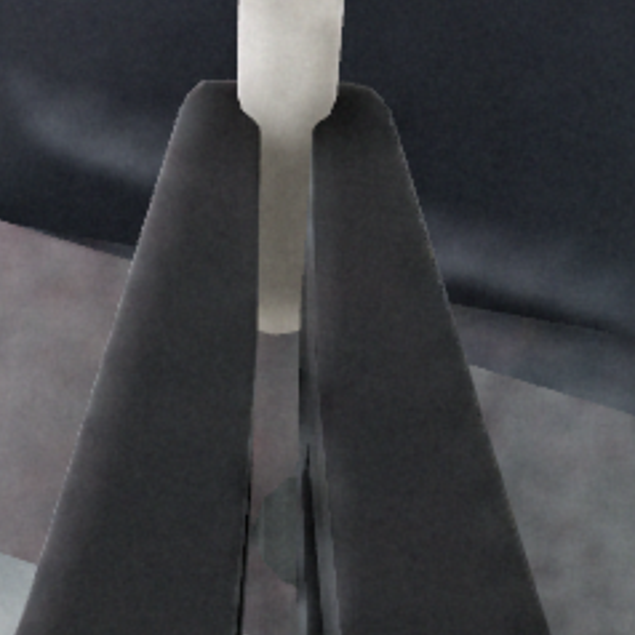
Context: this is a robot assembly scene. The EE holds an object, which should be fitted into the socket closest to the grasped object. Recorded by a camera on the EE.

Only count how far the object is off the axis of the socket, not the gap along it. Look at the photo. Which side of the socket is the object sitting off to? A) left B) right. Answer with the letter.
A

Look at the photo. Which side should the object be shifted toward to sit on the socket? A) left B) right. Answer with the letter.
B

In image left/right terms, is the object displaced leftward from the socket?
Yes

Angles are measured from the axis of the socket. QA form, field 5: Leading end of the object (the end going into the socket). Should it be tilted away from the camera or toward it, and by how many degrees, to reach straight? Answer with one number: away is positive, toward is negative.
2°

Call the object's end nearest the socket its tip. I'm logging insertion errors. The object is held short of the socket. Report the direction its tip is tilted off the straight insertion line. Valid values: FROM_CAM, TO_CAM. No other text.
TO_CAM

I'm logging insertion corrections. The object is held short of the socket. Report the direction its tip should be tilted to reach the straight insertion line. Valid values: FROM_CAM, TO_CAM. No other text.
FROM_CAM

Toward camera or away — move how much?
3.5 mm toward the camera.

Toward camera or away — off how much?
3.5 mm away from the camera.

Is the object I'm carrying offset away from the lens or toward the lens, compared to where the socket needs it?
It's offset away from the lens.
